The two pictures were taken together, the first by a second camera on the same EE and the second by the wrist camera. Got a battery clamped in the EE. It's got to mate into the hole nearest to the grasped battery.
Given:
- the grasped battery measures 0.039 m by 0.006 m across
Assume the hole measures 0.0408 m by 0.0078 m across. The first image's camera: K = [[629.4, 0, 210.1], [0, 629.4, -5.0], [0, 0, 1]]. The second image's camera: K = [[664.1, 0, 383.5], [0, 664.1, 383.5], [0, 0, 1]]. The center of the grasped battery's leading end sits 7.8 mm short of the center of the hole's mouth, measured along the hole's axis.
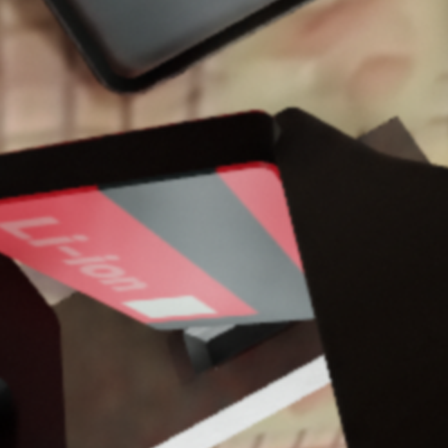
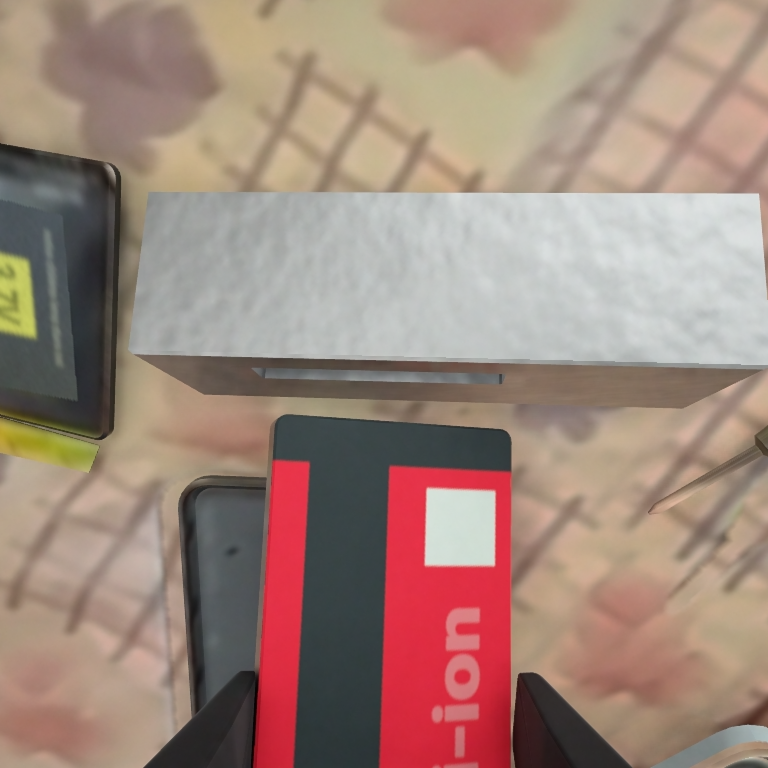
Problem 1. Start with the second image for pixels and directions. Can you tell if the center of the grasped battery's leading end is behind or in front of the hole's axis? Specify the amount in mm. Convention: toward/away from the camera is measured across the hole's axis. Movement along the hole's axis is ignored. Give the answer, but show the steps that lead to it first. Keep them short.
The second image: leading end at (394, 423), hole at (378, 376)
The first image: leading end at (260, 304), hole at (284, 301)
Let g be the gap along the axis, d the offset away from the second image's camera, and s the offset to the right in the second image
s ≈ 3.0 mm
In the second image it looks 7.4 mm out along the axis: 0.98 g + 0.22 d = 7.4
In the first image it looks 3.0 mm out along the axis: 0.28 g + 0.82 d + 0.5 s = 3.0
Solving: g = 7.7 mm, d = -0.8 mm
Final answer: 0.8 mm in front
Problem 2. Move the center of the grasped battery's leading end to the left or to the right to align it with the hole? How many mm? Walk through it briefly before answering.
Leading end at (394, 423), hole at (378, 376)
Gap along the axis ≈ 7.8 mm
Pushed straight in, it lands at (396, 375)
Its miss has a component of 18.2 px to the right
Scale that way ≈ 6.12 px/mm
Offset = 18.2 / 6.12 = 3.0 mm
Final answer: 3.0 mm left
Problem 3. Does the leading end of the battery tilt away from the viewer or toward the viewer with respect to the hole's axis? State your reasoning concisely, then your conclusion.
If it were straight, the battery would be seen about 81° from end-on
It's seen about 84° from end-on
Its back end leans 84 - 81 = 3° away from the viewer, so its leading end points toward the viewer
Final answer: toward
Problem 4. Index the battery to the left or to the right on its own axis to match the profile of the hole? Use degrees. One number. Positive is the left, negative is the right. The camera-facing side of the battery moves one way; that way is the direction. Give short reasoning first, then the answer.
Across its leading end, its midline runs from (273, 415) to (503, 431)
Matched to the hole, that would run from (275, 420) to (517, 426)
So it's rolled about 22° to the right
Final answer: 22
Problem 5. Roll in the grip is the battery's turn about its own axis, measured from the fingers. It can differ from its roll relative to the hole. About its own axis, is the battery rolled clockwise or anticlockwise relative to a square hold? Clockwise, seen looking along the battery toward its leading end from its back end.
clockwise
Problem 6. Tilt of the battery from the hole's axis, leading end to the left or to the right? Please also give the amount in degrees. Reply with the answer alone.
1° left
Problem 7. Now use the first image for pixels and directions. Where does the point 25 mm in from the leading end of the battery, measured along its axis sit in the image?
(213, 266)
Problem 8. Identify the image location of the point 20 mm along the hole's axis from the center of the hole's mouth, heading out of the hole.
(256, 277)
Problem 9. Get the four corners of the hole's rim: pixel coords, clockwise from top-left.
(181, 332), (368, 230), (391, 268), (196, 375)
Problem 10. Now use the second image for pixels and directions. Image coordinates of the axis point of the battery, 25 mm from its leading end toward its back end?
(389, 584)
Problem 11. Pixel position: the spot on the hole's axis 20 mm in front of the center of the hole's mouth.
(372, 499)
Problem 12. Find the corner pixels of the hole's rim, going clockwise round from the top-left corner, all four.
(250, 367), (506, 374), (501, 384), (262, 378)
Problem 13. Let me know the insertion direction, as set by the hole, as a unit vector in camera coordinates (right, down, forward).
[0.04, -0.98, 0.21]
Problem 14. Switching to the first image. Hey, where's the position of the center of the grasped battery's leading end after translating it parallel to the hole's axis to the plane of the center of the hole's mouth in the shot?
(271, 312)
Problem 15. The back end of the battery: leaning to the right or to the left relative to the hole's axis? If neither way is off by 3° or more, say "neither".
neither
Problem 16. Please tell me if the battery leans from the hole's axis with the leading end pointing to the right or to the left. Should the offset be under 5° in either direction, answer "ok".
ok
